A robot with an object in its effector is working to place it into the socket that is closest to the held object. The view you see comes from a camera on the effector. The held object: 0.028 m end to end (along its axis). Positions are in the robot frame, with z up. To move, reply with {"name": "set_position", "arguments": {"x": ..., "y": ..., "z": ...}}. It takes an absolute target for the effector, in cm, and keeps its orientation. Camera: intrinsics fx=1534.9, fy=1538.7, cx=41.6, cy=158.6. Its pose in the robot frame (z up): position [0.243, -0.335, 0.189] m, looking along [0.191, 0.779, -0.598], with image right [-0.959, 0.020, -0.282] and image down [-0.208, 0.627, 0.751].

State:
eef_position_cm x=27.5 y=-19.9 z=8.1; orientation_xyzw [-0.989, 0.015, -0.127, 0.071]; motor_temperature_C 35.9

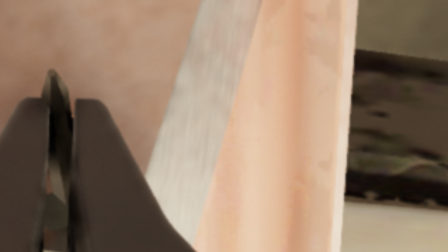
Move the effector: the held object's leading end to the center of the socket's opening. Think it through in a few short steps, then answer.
Now at x=27.5 y=-19.9 z=8.1
Move by x=0.1 y=0.2 z=0.2
x: 27.5 + 0.1 = 27.6
y: -19.9 + 0.2 = -19.7
z: 8.1 + 0.2 = 8.3
Answer: {"name": "set_position", "arguments": {"x": 27.6, "y": -19.7, "z": 8.3}}

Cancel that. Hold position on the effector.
{"name": "set_position", "arguments": {"x": 27.5, "y": -19.9, "z": 8.1}}
